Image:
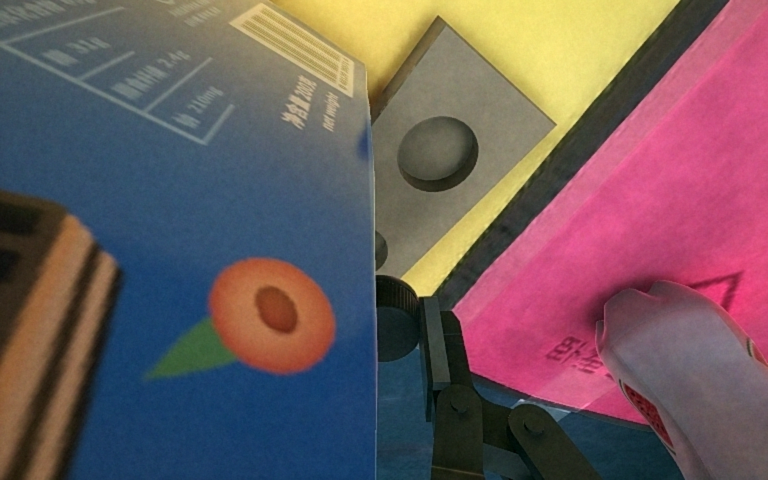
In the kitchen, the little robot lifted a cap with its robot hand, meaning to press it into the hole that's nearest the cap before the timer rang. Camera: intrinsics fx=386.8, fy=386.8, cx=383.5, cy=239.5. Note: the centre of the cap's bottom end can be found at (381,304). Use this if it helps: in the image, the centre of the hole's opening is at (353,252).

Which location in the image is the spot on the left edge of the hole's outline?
(318,253)
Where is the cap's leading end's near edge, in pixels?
(381,274)
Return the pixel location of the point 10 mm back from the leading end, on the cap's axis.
(380,322)
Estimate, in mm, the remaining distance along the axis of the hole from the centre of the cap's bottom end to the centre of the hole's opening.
33.1 mm
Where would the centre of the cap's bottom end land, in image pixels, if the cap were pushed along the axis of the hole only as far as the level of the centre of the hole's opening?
(377,251)
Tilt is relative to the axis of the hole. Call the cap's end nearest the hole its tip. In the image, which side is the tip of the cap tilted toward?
Right
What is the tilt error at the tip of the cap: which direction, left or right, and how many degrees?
Right, 4°
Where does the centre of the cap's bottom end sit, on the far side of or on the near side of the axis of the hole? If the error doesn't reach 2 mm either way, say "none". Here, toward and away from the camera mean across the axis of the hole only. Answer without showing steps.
none
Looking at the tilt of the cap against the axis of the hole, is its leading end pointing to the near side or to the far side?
Far side
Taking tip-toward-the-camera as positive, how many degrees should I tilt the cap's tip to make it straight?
6 degrees
